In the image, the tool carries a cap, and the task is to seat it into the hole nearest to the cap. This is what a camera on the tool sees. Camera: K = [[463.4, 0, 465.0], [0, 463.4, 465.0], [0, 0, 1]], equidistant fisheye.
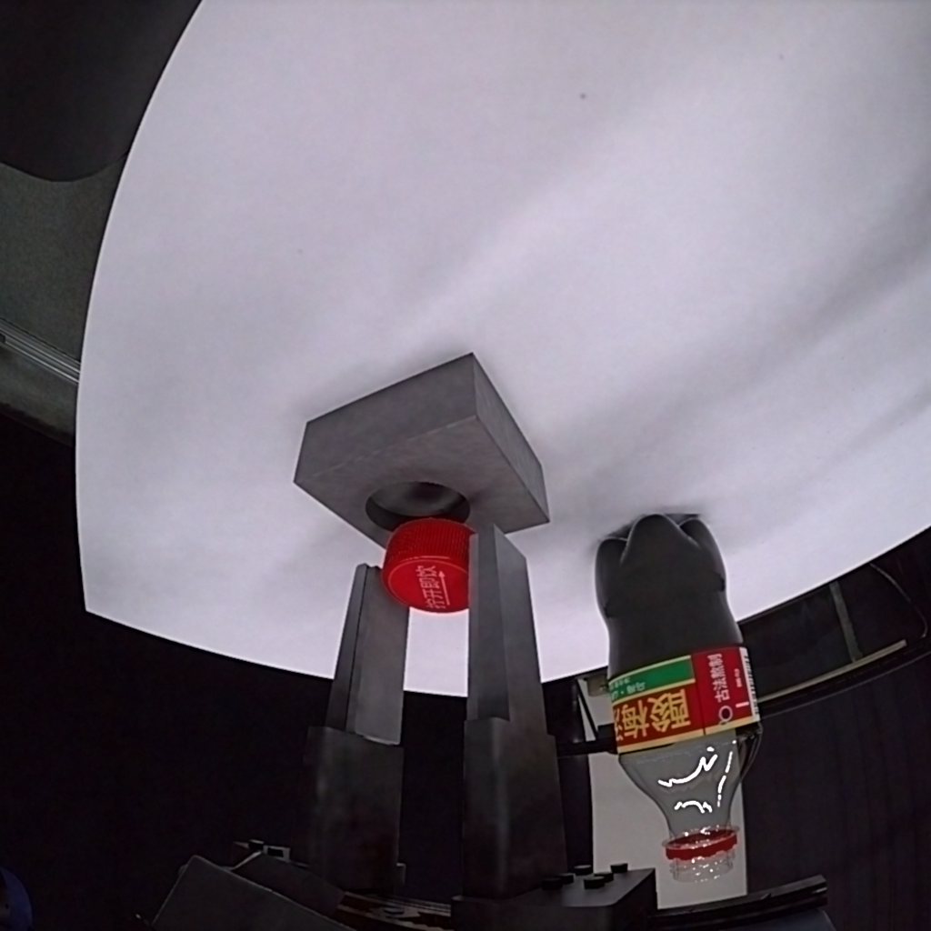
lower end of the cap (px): (439, 552)
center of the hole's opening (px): (417, 511)
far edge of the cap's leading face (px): (436, 582)
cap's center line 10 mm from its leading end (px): (434, 580)
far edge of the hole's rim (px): (418, 536)
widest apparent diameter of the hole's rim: 105 px
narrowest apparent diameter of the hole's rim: 55 px
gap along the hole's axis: 13 mm
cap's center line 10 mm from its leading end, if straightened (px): (439, 584)
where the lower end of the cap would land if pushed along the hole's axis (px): (438, 514)

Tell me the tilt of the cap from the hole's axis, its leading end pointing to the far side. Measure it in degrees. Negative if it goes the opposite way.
13

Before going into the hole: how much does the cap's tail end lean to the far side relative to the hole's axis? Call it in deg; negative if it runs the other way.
-13

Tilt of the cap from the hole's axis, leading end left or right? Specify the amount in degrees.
8° right
